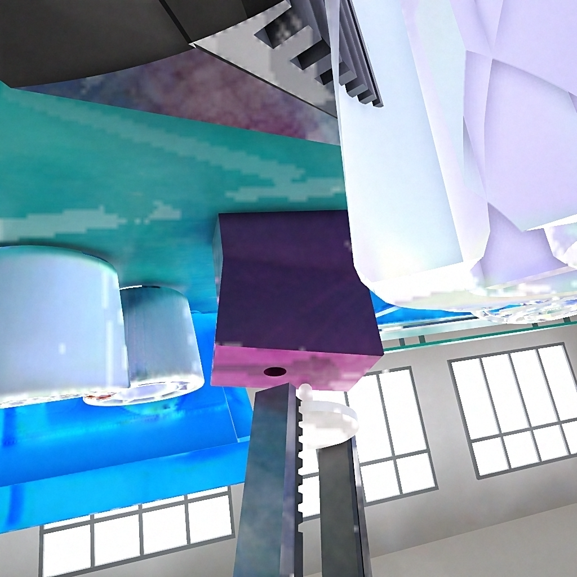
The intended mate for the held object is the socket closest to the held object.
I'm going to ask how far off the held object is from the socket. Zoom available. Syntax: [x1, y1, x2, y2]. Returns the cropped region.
[240, 340, 380, 480]
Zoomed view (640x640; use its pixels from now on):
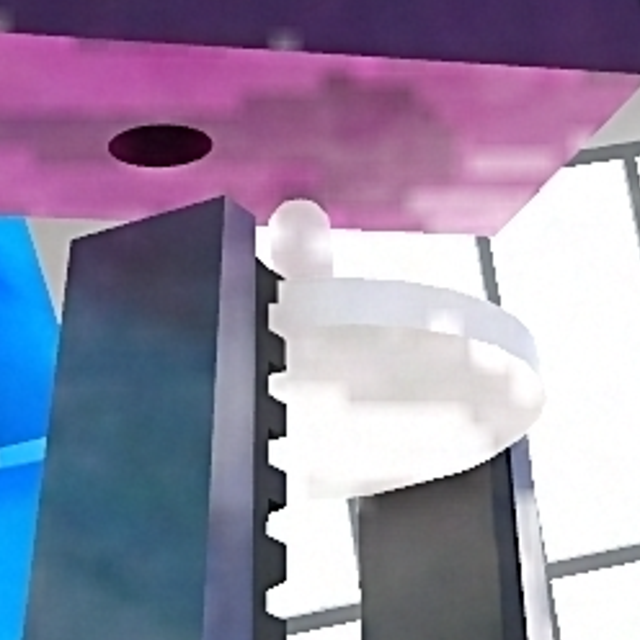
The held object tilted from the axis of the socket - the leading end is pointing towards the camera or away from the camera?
away
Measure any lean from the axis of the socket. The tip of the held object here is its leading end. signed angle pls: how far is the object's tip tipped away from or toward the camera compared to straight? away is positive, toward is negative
+6°
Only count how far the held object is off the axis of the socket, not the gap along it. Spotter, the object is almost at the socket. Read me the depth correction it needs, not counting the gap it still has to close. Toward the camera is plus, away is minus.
+10.9 mm
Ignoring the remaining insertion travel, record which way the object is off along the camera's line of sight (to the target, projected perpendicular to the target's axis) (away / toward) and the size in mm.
Away, 10.9 mm
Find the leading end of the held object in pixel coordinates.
[298, 209]
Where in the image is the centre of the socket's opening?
[160, 146]
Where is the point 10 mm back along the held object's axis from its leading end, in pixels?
[308, 335]
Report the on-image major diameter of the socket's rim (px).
105
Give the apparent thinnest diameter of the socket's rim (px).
43
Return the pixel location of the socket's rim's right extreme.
[213, 143]
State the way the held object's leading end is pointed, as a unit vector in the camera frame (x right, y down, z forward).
[-0.04, -0.73, 0.68]
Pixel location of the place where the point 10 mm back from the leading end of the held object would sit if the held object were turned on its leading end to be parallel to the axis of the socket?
[307, 340]
